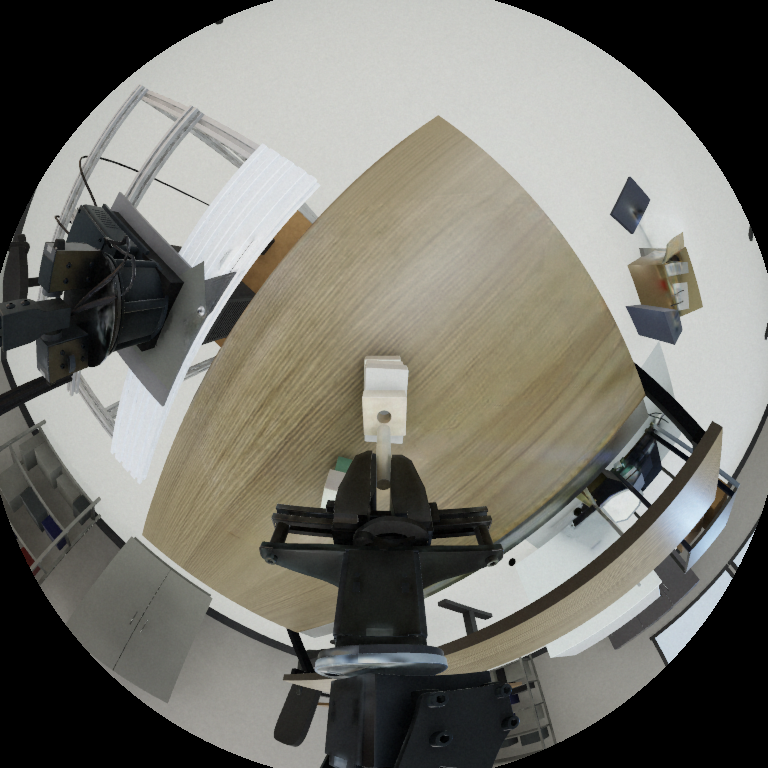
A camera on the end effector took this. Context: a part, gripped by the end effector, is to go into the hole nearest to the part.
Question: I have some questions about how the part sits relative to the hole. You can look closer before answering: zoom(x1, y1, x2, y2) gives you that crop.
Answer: zoom(330, 380, 430, 480)
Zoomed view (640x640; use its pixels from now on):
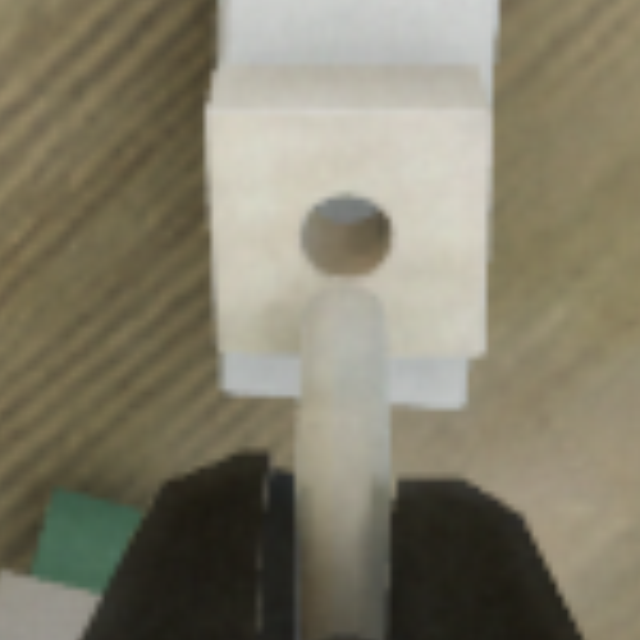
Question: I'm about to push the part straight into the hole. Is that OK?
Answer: No. Swing the part's rear end 10 degrees toward the viewer, pivoting on its leading end. Shift the part 4.9 mm toward the viewer. Then slide it straight in.
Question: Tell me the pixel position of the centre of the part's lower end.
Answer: (344, 317)
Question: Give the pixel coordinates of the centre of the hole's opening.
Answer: (346, 237)
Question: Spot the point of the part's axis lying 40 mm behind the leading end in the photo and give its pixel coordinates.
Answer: (342, 594)
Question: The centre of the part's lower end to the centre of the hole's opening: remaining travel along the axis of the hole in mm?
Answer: 9.1 mm
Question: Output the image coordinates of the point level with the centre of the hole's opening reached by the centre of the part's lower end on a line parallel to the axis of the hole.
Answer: (344, 279)
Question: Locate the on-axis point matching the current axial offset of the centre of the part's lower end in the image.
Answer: (345, 274)
